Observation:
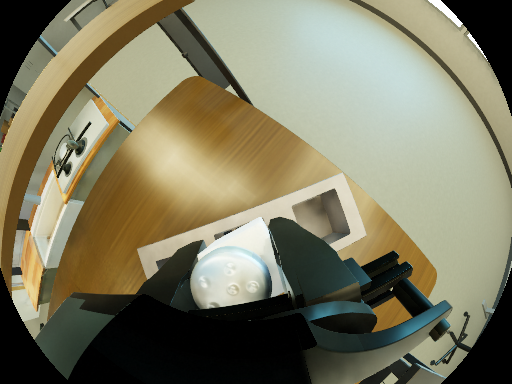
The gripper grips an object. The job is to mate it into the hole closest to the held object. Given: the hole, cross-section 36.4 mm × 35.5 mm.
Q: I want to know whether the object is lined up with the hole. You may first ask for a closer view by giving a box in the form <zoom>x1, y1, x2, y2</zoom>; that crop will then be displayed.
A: <zoom>200, 190, 320, 310</zoom>
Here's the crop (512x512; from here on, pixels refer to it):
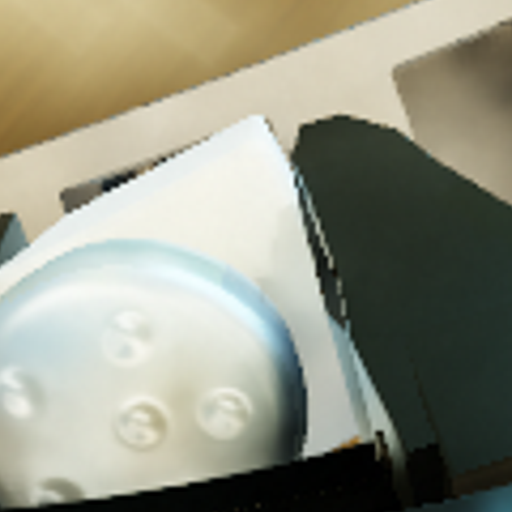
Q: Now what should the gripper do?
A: Twist the object 8° clockwise, as seen from its rear end. Move the object 2 mm left and 1 mm up in the image. Then slide it straight in.
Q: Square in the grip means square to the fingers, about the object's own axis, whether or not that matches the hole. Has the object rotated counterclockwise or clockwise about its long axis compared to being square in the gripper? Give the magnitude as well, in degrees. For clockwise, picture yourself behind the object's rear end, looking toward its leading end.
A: counterclockwise, 14°
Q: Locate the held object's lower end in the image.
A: (211, 265)
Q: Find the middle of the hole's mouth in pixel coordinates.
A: (198, 260)
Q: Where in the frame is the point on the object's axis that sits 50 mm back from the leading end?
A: (195, 354)
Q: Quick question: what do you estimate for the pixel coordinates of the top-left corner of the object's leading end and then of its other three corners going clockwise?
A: (57, 219), (258, 111), (367, 304), (166, 409)
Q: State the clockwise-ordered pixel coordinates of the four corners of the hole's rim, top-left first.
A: (52, 192), (267, 114), (347, 323), (132, 397)
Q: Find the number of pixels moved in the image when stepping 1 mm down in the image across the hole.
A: 6.3
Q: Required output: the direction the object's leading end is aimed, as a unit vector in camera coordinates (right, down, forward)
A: [0.00, 0.16, 0.99]
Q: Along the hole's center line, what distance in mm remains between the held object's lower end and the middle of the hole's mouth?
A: Unclear from nearly end-on: about 0 to 7 mm. A side view would settle it.
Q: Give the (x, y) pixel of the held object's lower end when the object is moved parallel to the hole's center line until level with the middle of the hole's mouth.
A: (212, 264)
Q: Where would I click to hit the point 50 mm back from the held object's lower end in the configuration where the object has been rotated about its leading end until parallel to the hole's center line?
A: (186, 346)
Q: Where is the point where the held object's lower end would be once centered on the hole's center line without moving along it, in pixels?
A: (198, 262)
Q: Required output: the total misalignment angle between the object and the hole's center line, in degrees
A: 1°
